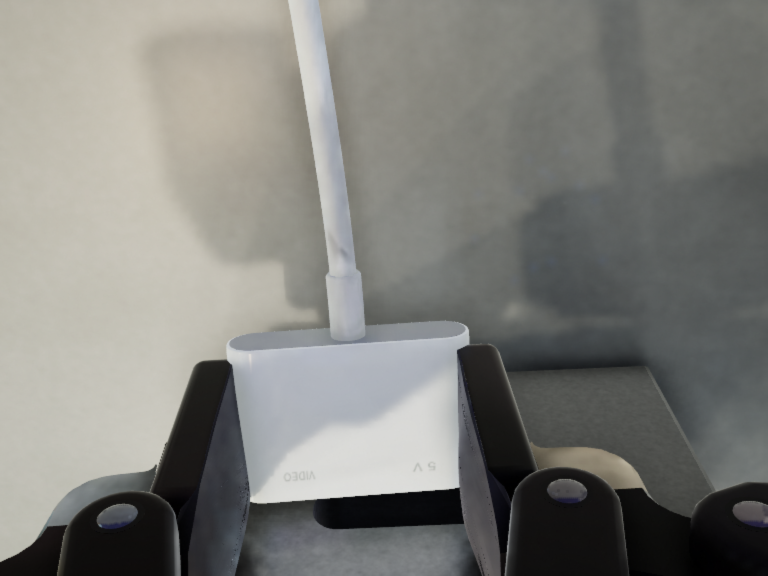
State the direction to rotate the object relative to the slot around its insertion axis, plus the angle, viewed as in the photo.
clockwise, 4°
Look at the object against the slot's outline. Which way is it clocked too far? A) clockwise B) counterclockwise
B
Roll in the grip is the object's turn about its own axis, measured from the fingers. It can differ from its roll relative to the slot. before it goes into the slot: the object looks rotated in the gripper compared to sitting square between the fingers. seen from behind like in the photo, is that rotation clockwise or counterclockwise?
counterclockwise
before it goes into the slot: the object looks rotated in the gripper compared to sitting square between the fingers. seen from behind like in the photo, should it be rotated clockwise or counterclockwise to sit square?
clockwise
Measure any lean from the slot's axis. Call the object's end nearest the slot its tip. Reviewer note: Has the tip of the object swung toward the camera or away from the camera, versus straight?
The tip has swung 10° toward the camera.
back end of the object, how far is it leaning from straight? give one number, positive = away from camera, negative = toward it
+10°
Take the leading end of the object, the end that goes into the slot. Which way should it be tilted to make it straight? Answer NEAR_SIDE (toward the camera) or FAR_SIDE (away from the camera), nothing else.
FAR_SIDE
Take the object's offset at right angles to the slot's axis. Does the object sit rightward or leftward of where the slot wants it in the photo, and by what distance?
Leftward, 12 mm
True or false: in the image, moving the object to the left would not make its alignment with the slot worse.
False
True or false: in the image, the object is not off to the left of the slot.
False
